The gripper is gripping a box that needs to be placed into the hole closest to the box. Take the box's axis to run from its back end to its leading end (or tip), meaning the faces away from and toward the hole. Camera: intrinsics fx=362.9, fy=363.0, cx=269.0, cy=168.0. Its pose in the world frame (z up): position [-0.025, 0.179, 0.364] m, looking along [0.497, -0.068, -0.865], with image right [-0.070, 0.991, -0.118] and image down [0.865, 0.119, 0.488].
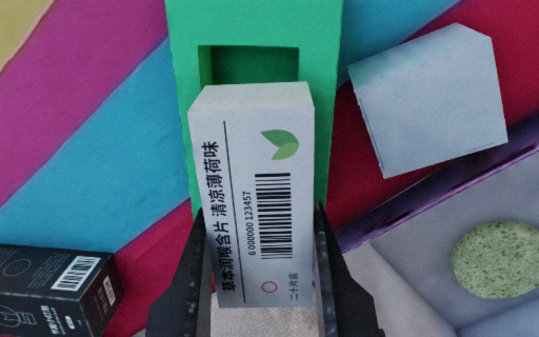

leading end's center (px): (262,181)
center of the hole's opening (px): (250,147)
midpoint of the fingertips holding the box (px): (260,205)
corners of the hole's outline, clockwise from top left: (196,44), (299,46), (292,228), (213,222)
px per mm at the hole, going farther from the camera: 2.3
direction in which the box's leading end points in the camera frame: [0.03, -0.47, 0.88]
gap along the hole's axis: 8.6 mm
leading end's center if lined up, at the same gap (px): (246,158)
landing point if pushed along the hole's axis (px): (265,169)
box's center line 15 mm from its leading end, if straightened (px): (256,204)

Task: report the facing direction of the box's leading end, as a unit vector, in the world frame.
[0.03, -0.09, -1.00]

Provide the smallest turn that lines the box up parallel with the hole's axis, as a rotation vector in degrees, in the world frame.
[5, 2, 0]

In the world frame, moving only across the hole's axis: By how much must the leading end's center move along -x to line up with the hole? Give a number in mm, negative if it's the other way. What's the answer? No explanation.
9.0

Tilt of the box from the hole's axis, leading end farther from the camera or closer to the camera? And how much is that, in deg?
3 deg farther

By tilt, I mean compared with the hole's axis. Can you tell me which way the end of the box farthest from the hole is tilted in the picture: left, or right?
Right

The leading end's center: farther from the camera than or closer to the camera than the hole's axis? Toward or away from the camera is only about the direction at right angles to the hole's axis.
farther

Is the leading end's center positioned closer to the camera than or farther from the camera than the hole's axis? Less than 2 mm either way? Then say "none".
farther

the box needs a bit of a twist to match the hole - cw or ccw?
cw

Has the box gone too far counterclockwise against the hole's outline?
Yes
